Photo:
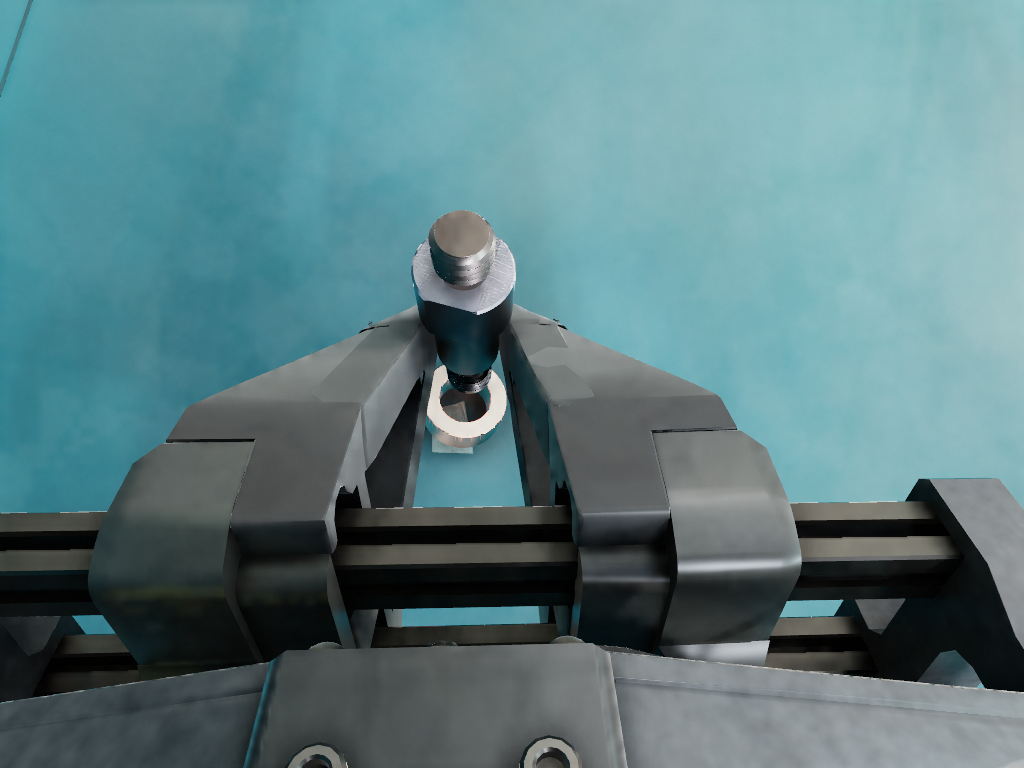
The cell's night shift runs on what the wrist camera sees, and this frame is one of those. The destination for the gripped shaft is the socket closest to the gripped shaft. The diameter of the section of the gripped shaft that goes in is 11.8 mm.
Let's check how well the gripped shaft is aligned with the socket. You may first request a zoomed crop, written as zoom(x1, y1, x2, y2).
zoom(370, 290, 540, 460)
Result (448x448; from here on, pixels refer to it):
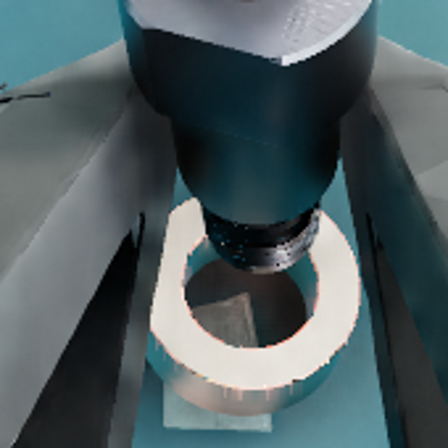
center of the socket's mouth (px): [250, 283]
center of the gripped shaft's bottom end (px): [263, 225]
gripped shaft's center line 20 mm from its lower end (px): [258, 145]
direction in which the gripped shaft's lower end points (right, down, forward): [-0.04, 0.35, 0.93]
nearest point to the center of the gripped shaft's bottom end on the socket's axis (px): [270, 209]
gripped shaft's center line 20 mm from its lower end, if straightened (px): [285, 137]
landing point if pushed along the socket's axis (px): [244, 299]
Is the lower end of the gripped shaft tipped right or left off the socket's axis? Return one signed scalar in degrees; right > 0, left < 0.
6
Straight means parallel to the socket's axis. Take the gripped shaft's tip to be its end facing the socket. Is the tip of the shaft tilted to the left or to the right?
The tip is tilted to the right.
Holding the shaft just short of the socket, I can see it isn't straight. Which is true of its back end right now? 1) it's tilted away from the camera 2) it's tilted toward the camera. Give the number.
2
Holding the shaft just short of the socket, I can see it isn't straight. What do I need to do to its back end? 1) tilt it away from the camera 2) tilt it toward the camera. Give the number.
1
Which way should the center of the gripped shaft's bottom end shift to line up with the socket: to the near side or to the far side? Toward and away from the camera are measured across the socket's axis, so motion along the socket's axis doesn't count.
far side
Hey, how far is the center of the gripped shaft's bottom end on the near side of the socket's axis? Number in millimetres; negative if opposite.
2
